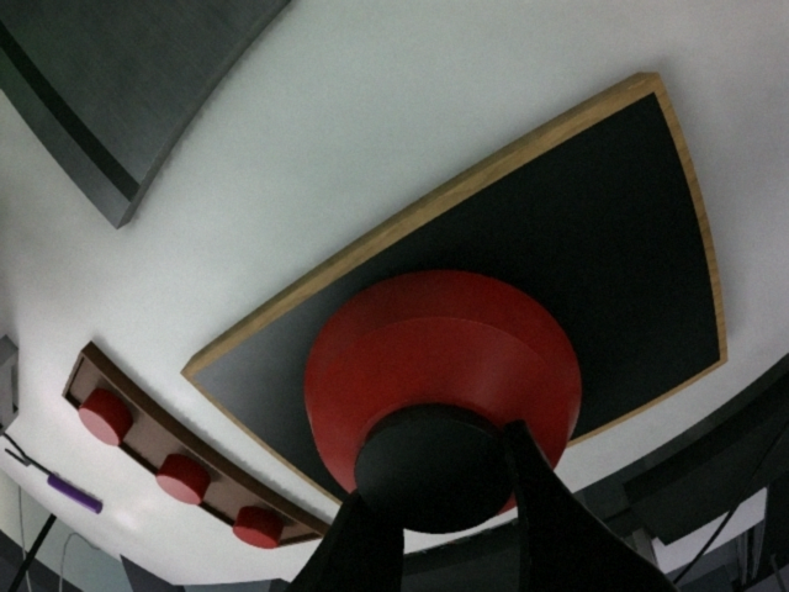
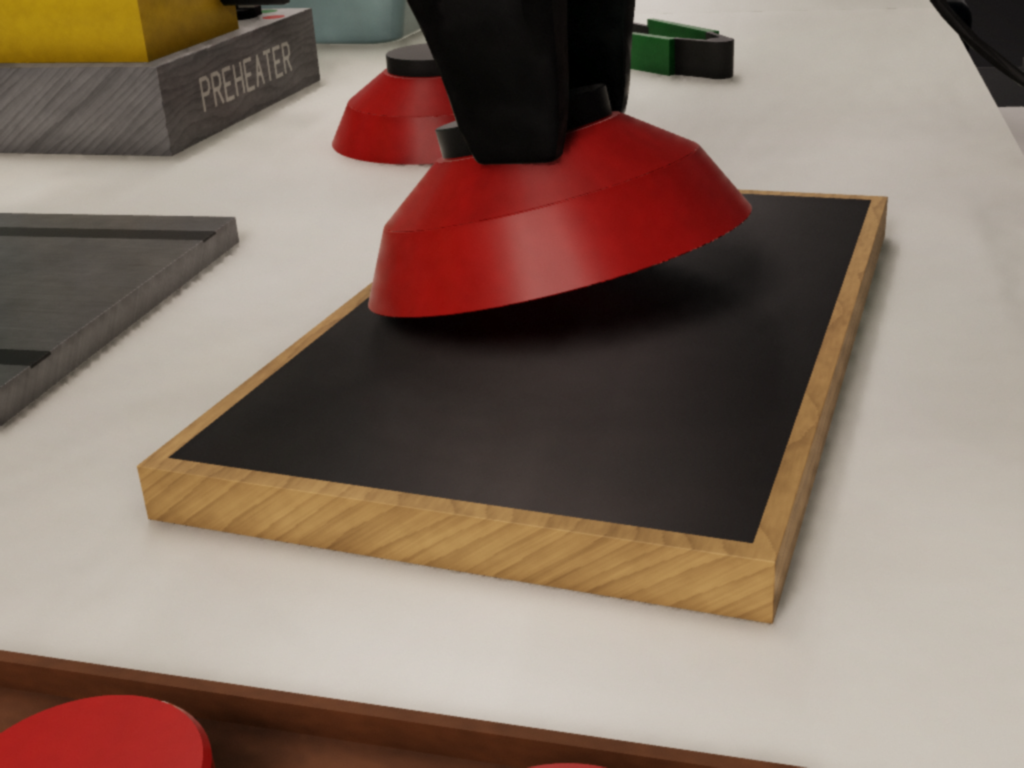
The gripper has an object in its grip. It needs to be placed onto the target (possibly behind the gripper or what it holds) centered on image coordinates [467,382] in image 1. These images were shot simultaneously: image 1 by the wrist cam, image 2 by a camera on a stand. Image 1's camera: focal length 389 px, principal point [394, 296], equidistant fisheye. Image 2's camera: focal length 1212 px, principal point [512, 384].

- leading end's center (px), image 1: [440, 411]
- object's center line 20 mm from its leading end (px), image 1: [437, 443]
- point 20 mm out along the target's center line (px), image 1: [471, 418]
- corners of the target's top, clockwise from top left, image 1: [178, 372], [659, 70], [728, 361], [356, 518]
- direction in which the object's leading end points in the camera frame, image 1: [0.15, -0.26, 0.95]
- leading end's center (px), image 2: [556, 252]
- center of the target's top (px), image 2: [592, 302]
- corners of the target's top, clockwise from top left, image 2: [133, 466], [504, 177], [889, 196], [777, 563]
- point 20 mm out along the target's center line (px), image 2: [590, 234]
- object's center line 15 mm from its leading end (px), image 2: [543, 199]
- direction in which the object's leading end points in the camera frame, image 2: [0.25, 0.93, 0.27]
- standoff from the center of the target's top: 17 mm
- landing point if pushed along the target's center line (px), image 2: [559, 311]
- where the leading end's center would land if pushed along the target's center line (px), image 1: [440, 380]
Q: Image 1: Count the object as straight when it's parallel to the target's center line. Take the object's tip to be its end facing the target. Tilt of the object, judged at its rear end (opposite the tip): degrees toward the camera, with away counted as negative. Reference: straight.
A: 14°
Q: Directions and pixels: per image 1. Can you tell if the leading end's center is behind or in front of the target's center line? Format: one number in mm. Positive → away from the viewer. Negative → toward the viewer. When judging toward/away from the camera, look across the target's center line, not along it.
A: -2
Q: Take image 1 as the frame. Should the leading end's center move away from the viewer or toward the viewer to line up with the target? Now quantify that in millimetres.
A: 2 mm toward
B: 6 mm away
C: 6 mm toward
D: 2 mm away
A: D
